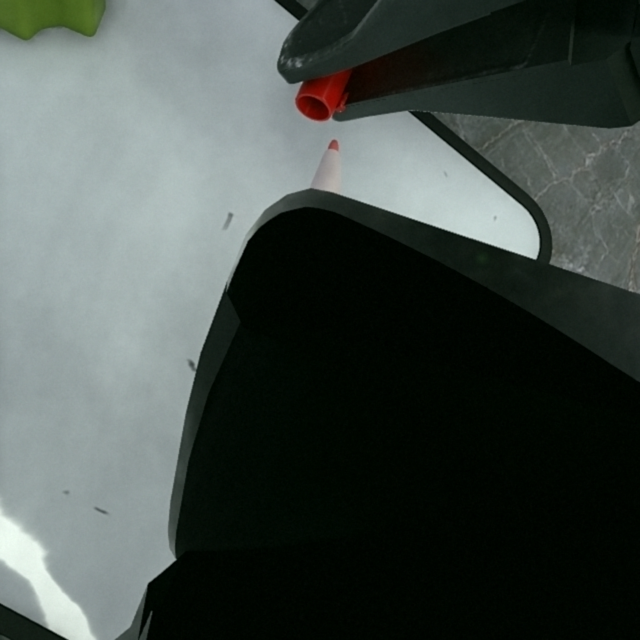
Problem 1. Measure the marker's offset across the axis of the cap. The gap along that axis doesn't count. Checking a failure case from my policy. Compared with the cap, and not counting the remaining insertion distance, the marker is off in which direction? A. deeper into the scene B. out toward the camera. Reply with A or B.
A

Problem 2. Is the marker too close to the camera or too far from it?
Too far

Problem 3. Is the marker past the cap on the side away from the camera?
Yes

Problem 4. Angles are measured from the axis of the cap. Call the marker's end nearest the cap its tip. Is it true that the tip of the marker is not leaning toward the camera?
Yes

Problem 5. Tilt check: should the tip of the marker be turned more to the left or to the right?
right

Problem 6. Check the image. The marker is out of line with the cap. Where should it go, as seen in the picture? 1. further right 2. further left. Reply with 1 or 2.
2

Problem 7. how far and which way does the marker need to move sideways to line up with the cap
8.5 mm left

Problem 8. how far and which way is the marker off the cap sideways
8.5 mm right
